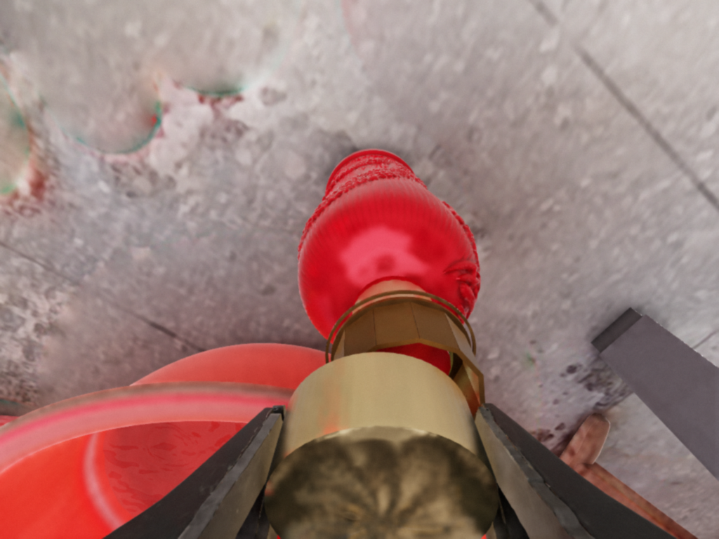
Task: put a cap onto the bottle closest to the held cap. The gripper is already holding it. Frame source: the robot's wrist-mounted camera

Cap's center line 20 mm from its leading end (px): (380, 501)
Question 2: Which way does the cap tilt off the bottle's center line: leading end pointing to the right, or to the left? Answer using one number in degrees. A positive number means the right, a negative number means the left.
1
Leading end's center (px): (377, 424)
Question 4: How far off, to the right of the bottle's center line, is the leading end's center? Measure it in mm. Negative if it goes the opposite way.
-9.1
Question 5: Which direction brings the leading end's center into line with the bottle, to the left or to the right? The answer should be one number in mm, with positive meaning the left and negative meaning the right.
-9.1
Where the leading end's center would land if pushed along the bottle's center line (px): (376, 409)
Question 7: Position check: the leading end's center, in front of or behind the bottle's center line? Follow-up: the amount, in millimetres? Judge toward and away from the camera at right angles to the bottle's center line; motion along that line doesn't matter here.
Behind, 1.2 mm
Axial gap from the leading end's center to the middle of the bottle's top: 5.3 mm
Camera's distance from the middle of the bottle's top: 10.7 cm
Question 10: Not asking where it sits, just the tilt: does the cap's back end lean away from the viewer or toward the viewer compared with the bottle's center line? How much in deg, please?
0°
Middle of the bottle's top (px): (409, 402)
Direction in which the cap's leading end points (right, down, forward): [0.01, -0.42, 0.91]
